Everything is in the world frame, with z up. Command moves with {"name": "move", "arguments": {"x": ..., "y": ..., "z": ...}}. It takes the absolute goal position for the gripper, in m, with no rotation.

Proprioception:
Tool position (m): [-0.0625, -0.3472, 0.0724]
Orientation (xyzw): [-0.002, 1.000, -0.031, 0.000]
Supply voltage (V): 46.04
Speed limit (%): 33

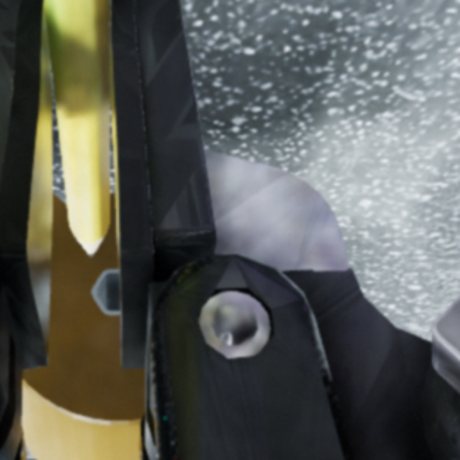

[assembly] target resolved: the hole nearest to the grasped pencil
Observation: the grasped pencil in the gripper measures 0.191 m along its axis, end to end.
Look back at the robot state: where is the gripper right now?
[-0.0625, -0.3472, 0.0724]
